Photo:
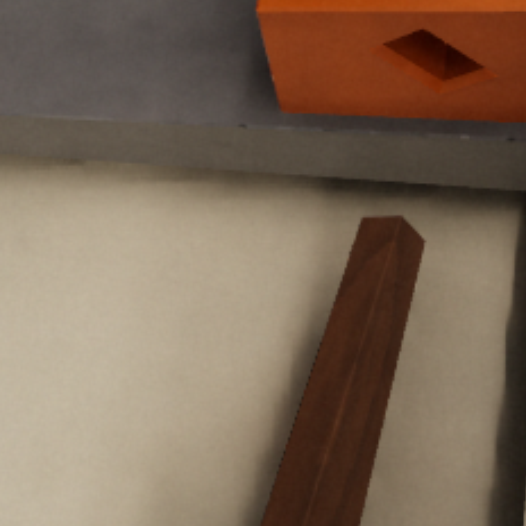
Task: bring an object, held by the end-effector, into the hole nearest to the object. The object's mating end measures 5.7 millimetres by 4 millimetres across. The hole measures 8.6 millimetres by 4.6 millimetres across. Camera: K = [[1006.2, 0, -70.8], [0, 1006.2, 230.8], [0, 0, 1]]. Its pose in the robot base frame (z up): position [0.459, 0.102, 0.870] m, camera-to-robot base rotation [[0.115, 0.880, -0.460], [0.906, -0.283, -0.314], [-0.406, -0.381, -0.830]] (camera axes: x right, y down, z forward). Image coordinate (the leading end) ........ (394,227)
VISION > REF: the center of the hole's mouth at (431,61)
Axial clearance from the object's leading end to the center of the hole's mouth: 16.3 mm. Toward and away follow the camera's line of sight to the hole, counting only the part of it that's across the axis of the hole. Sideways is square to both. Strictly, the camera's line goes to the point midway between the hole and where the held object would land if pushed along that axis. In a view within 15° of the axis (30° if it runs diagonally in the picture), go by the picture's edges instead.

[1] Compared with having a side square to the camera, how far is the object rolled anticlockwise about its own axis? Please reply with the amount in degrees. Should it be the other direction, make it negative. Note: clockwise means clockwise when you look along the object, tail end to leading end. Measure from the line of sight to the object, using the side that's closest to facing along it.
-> +32

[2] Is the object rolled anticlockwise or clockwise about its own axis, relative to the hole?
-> Clockwise

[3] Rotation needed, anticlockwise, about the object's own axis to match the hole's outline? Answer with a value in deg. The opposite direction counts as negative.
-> +13
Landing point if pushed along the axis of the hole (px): (413,69)

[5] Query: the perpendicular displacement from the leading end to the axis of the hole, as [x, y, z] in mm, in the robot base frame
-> [0.6, 1.4, 1.6]

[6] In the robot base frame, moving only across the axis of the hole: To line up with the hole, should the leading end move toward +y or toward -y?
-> +y

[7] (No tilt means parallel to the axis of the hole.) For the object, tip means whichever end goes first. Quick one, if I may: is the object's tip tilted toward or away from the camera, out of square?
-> Away
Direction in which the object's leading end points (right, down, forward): [0.38, -0.88, 0.30]

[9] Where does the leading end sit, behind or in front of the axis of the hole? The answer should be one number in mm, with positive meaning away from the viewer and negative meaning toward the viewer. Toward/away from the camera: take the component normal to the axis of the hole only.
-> +1.6

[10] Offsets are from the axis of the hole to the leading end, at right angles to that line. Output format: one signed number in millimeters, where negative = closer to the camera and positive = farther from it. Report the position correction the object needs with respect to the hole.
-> -1.6

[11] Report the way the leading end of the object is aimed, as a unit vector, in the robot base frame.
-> [-0.86, 0.50, -0.07]

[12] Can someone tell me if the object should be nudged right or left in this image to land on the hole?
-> It should be nudged right.

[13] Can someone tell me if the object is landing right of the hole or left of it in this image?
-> It's landing left of it.

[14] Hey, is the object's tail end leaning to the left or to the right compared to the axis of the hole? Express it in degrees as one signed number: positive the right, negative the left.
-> -7

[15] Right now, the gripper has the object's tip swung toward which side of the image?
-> Right
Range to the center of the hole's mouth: 10.6 cm
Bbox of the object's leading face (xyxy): [360, 213, 428, 240]
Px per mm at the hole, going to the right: 11.9
